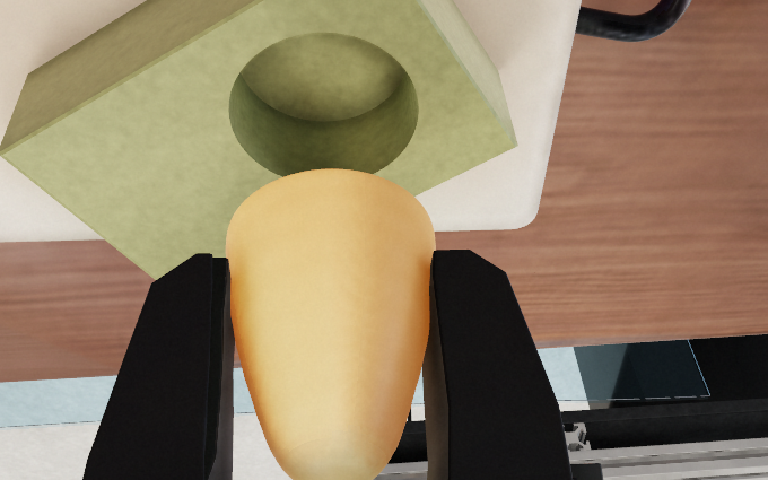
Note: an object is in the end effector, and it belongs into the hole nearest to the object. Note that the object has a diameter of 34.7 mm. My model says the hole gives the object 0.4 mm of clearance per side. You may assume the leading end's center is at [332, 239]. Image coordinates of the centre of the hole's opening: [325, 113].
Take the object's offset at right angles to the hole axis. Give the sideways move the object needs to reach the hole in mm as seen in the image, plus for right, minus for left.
-0.6 mm

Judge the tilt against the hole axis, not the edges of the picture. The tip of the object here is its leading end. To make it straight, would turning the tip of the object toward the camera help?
No

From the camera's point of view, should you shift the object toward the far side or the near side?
The near side

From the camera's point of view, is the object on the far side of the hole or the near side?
The far side
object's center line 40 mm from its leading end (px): [335, 457]
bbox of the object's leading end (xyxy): [226, 165, 433, 303]
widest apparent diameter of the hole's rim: 190 px
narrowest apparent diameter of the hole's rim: 151 px
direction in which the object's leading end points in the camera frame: [-0.09, -0.73, 0.68]
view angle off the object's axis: 48.5 degrees
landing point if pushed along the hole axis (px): [329, 131]
